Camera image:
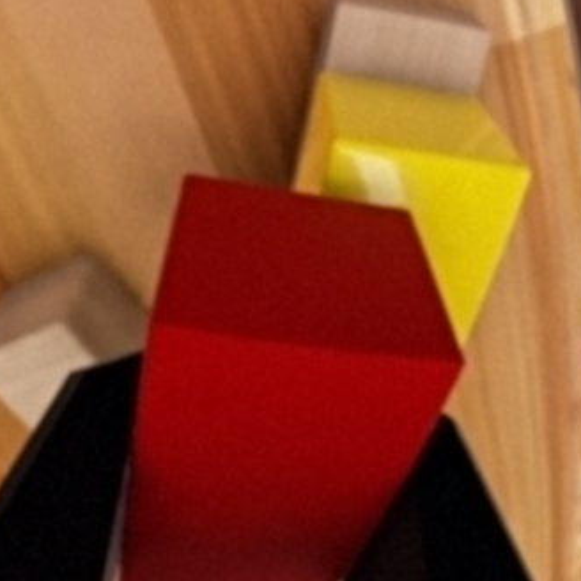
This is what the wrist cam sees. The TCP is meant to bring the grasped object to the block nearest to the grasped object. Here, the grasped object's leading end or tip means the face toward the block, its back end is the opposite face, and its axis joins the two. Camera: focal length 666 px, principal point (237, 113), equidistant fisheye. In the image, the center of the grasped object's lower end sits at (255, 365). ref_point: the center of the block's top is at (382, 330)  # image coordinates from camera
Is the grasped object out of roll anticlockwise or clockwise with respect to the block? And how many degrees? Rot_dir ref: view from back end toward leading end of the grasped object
clockwise, 1 deg
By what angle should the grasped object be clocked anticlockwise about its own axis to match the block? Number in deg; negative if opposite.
1
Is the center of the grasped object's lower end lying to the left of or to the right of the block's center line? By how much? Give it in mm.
left, 19.5 mm
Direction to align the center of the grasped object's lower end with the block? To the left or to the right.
right
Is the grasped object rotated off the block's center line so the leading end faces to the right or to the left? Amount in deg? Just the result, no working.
left, 1 deg
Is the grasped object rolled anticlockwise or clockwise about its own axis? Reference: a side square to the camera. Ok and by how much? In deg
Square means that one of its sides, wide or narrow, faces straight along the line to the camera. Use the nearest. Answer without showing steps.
clockwise, 10 deg
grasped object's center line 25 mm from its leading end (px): (252, 504)
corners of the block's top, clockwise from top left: (331, 138), (536, 170), (412, 458), (254, 444)
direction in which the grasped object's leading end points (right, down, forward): [0.03, -0.38, 0.93]
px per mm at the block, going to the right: 6.3
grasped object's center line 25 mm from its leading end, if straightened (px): (248, 503)
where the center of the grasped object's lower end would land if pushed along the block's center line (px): (257, 331)
